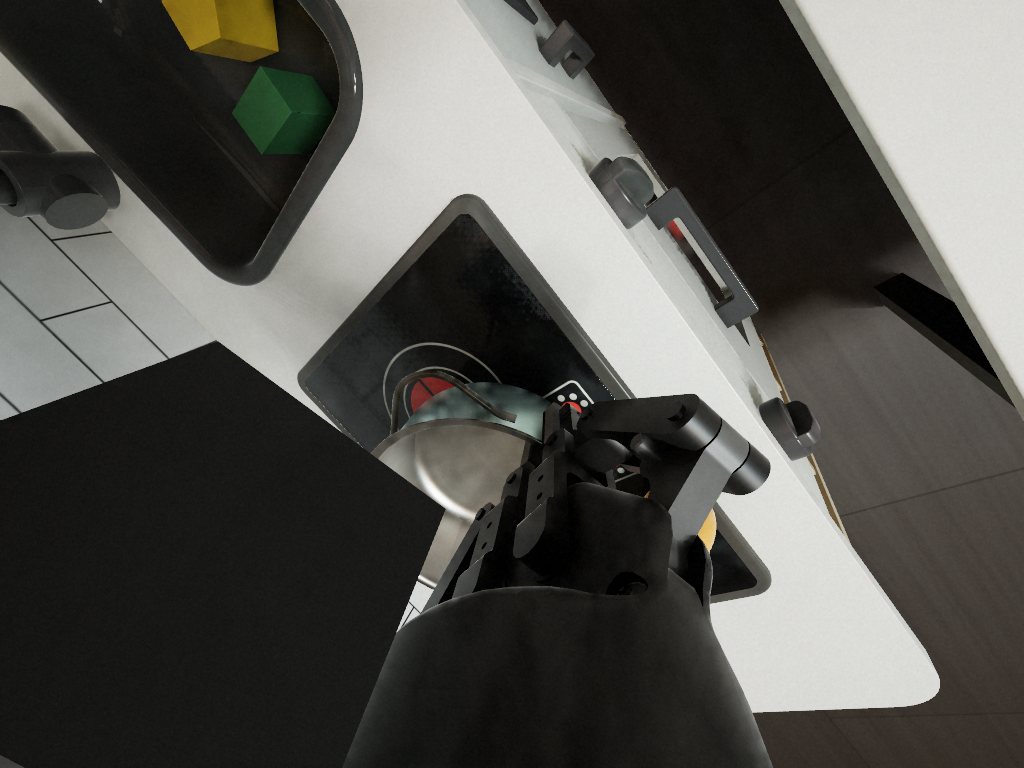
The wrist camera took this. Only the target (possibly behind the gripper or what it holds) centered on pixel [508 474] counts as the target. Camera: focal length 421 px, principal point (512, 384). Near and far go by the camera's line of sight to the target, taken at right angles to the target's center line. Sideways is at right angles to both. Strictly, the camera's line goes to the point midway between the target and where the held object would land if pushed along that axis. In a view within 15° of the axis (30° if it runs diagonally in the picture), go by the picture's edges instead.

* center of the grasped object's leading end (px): (497, 458)
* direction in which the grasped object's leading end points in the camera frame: [0.17, -0.47, 0.87]
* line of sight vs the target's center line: 45°
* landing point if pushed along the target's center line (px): (506, 444)
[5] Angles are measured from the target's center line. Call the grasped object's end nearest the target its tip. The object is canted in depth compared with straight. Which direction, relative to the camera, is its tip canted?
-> Away from the camera
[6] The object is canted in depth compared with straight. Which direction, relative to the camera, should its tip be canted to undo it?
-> Toward the camera
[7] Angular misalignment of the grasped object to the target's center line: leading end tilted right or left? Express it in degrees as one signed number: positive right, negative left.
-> -9
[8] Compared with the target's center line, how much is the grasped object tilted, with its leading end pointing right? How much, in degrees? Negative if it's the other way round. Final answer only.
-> -9
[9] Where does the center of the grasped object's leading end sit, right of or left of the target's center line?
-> left
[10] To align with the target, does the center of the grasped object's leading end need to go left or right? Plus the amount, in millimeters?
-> 11 mm right
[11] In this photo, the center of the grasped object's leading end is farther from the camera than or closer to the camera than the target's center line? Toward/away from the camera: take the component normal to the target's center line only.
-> closer
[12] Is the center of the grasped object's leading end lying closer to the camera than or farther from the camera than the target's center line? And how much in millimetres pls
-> 21 mm closer
